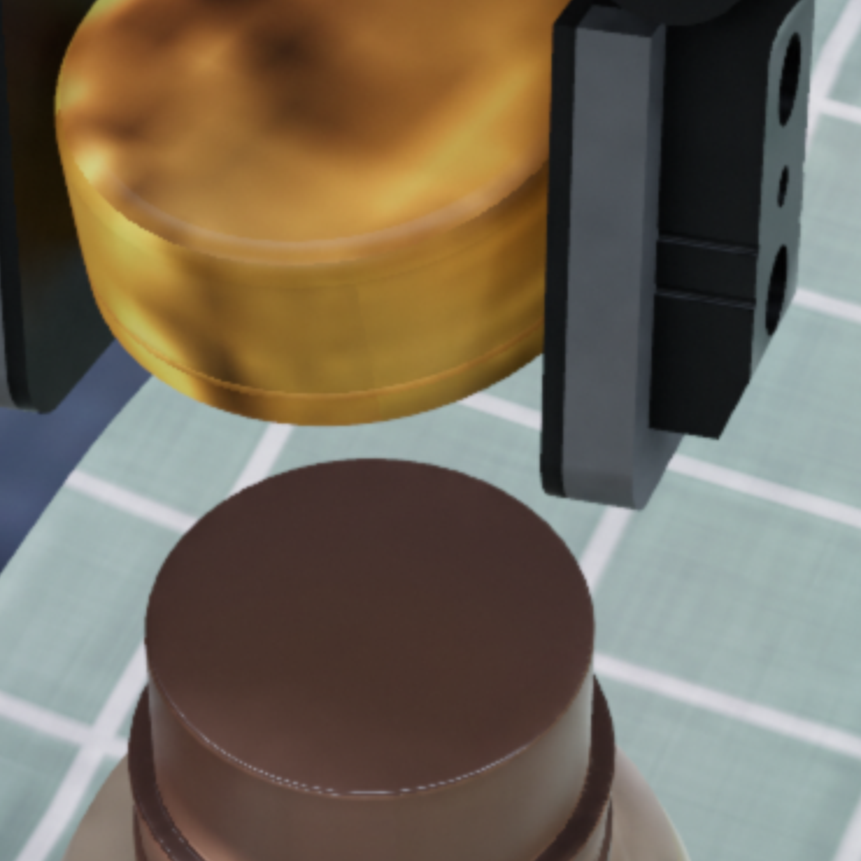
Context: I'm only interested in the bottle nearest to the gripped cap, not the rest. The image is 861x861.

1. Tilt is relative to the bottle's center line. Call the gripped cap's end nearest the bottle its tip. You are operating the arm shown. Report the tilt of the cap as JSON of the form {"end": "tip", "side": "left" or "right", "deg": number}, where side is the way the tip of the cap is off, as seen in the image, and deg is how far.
{"end": "tip", "side": "right", "deg": 7.2}
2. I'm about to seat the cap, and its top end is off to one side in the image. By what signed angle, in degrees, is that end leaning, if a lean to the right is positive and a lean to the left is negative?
-7.2°
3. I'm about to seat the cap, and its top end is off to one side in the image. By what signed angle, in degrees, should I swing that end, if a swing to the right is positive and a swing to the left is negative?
7.2°
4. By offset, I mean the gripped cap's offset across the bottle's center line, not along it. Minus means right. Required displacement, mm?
-1.1 mm
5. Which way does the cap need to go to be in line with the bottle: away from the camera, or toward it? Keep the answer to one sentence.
It needs to go toward the camera.
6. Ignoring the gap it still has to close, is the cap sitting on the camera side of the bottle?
No
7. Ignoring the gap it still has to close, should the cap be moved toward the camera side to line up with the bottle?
Yes
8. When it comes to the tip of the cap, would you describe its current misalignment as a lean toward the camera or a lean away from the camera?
Away
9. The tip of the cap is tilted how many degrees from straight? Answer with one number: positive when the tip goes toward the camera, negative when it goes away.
-4.0°
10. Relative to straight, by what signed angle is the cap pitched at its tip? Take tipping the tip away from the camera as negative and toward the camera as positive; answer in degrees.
-4.0°
